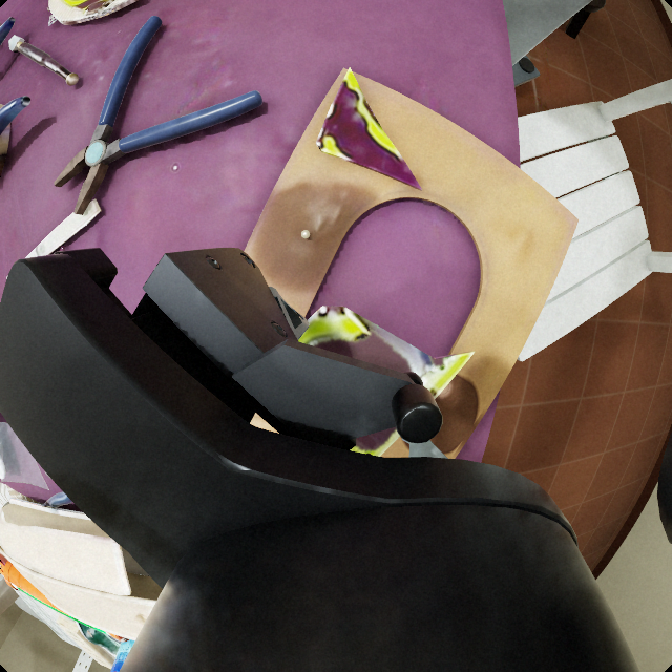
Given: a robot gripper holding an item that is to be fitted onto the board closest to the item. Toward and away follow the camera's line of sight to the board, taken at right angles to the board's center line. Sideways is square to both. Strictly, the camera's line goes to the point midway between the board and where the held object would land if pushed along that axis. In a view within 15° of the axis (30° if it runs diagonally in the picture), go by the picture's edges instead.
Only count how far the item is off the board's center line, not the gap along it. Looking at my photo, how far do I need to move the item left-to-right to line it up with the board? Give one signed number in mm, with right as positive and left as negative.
+27 mm

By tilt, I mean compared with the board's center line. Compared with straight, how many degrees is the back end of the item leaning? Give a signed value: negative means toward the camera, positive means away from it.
-4°

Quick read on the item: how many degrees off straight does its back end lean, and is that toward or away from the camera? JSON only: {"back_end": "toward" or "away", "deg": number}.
{"back_end": "toward", "deg": 4}

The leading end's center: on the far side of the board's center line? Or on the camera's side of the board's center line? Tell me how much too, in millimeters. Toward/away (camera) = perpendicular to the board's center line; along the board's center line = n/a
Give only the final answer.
Far side, 5 mm

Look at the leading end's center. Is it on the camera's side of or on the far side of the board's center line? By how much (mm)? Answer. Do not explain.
Far side, 5 mm

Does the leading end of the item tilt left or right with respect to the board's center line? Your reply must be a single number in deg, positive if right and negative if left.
-8

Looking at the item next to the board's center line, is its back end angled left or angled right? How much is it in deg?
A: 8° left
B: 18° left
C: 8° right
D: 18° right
C
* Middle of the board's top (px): (386, 329)
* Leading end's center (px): (349, 381)
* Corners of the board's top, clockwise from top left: (343, 66), (579, 219), (403, 525), (174, 442)
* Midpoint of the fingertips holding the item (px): (350, 388)
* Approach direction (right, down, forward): [-0.04, -0.24, 0.97]
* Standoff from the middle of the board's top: 31 mm
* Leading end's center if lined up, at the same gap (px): (400, 345)
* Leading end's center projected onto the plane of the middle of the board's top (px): (344, 359)
